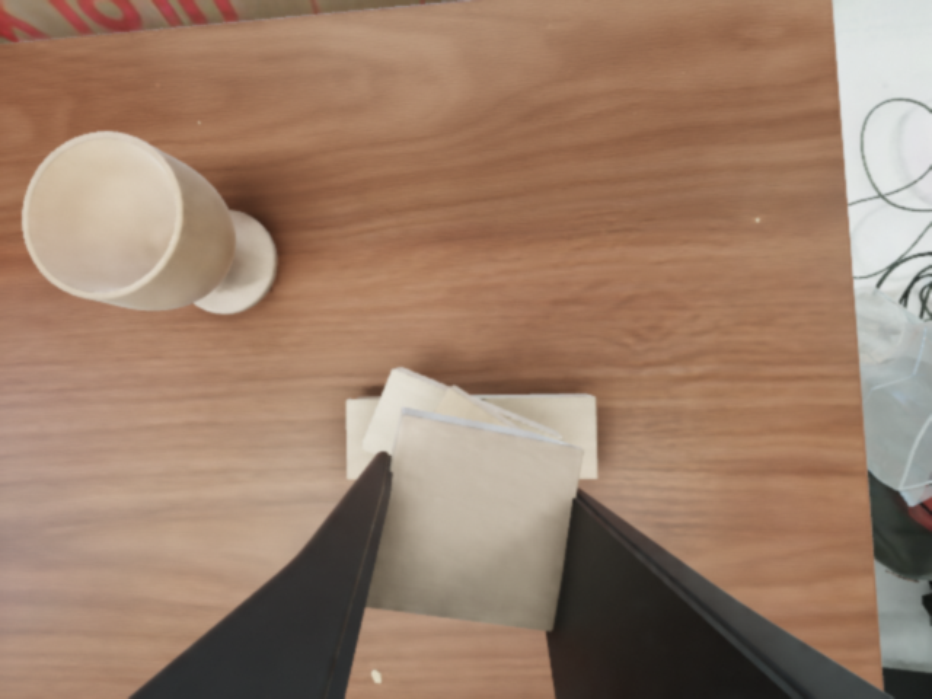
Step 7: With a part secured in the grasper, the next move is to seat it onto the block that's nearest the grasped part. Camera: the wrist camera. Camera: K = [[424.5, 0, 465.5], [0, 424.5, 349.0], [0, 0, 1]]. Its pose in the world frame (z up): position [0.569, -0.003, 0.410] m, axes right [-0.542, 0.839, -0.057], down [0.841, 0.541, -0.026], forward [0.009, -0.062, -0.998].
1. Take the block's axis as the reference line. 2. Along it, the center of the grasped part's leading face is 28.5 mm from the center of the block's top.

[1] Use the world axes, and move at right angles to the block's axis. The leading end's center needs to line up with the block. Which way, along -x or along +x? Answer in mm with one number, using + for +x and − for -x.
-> 0.5

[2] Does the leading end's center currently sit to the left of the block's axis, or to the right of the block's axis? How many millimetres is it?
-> 0.0 mm

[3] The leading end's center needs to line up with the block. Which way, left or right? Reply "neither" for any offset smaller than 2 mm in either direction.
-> neither

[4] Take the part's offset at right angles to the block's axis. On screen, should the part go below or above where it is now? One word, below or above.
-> below

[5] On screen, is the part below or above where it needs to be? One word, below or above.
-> above

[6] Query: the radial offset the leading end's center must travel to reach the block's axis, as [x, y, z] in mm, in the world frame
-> [0.5, 0.4, 0.0]

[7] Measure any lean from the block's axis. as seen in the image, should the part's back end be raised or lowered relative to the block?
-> it should be lowered.

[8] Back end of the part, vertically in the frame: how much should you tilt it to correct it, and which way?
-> 3°, down

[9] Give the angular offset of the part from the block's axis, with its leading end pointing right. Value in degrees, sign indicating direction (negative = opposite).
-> -12

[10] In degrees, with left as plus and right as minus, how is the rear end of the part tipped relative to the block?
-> -12°

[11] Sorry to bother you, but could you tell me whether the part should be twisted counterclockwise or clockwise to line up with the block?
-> Clockwise

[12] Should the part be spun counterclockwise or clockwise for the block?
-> Clockwise

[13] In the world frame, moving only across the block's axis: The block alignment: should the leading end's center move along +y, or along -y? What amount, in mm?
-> 0.4 mm +y

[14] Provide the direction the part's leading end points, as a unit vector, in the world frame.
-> [0.16, -0.15, -0.98]

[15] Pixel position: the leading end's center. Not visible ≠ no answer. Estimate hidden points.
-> [454, 483]

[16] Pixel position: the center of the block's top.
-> [463, 457]

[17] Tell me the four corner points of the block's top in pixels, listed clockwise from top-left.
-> [448, 386], [533, 442], [477, 528], [393, 471]

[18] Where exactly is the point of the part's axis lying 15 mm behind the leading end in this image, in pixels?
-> [465, 502]

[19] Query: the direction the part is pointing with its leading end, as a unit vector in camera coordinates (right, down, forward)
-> [-0.16, 0.08, 0.98]

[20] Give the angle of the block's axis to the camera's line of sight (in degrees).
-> 13

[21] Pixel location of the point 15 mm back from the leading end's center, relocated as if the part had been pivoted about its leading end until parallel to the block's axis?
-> [448, 507]

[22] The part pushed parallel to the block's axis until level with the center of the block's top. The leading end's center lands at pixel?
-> [463, 454]

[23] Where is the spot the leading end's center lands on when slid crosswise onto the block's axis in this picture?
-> [455, 486]
